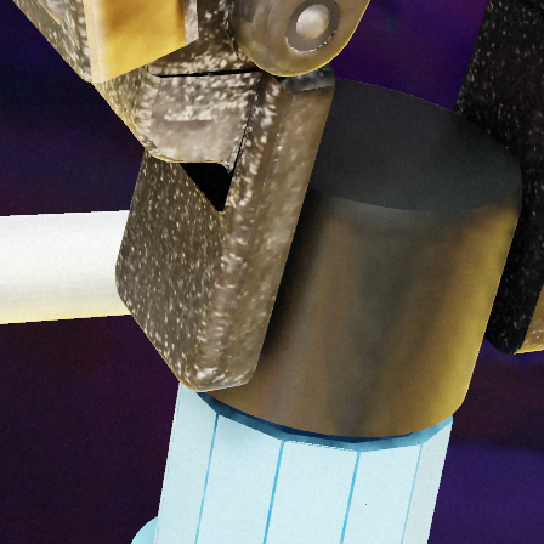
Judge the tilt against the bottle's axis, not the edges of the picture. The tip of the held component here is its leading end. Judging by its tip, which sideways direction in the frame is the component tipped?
Left
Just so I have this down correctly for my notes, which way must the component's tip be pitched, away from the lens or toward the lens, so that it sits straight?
Toward
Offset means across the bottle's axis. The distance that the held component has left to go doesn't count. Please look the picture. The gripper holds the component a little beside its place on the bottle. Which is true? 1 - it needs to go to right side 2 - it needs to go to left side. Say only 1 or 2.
1
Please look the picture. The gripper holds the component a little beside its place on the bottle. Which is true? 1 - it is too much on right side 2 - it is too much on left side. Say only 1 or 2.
2
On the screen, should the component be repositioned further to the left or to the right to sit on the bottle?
It should be repositioned further to the right.
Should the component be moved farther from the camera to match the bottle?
No
